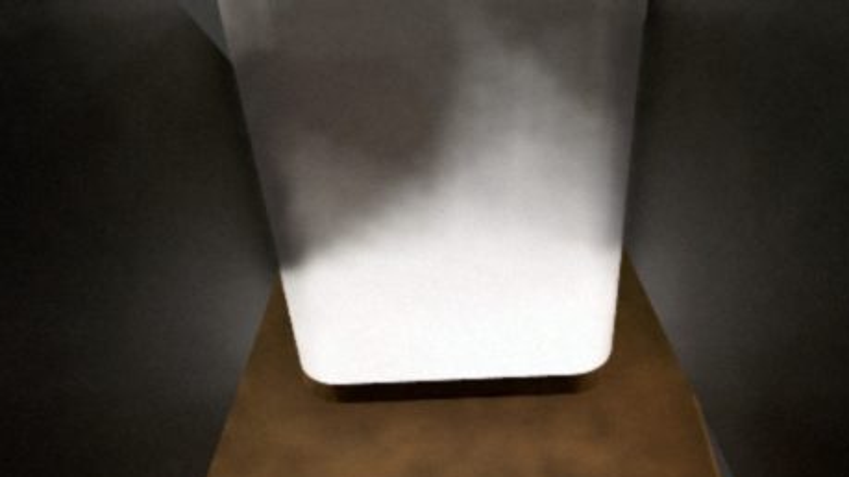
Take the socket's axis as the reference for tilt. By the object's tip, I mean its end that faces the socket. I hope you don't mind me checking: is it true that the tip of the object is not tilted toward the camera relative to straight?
No
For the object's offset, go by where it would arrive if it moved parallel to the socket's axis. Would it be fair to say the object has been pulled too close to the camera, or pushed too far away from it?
pulled
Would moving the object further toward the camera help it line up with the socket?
No
